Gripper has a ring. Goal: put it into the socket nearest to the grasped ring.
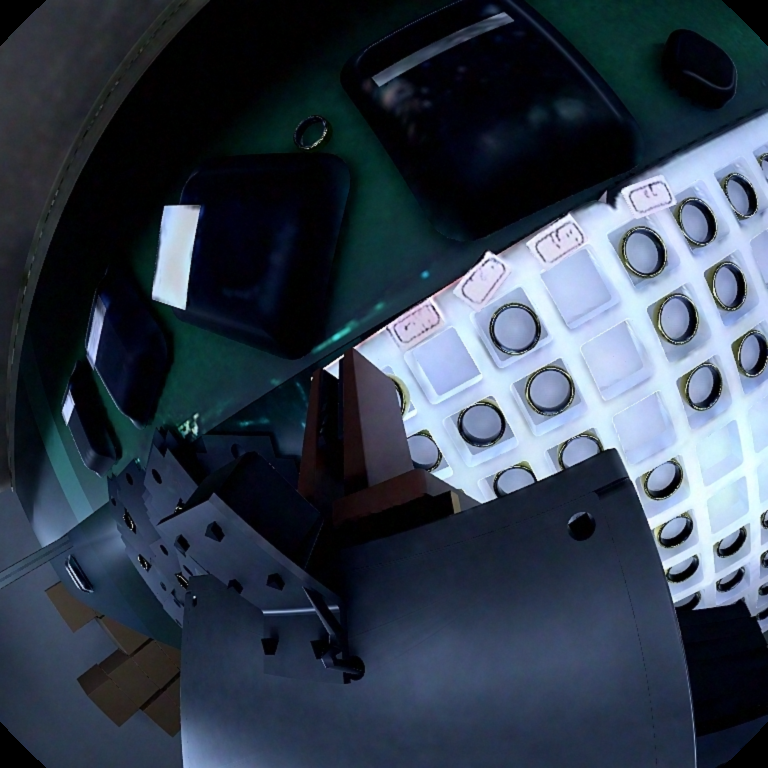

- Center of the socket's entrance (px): (380, 401)
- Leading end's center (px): (385, 398)
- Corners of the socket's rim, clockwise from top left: (345, 389), (388, 363), (417, 413), (373, 435)
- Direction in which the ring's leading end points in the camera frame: [0.38, -0.15, 0.91]
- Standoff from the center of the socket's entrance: 14.3 mm
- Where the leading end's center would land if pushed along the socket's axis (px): (396, 390)
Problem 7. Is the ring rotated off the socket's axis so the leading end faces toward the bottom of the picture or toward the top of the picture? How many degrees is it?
Down, 4.5 degrees
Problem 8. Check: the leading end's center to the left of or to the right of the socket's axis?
Right
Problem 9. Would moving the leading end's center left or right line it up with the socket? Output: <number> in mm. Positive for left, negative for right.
+7.9
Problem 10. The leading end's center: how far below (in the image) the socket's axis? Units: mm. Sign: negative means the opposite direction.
-6.0
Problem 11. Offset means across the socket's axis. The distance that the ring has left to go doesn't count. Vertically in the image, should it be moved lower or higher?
Lower
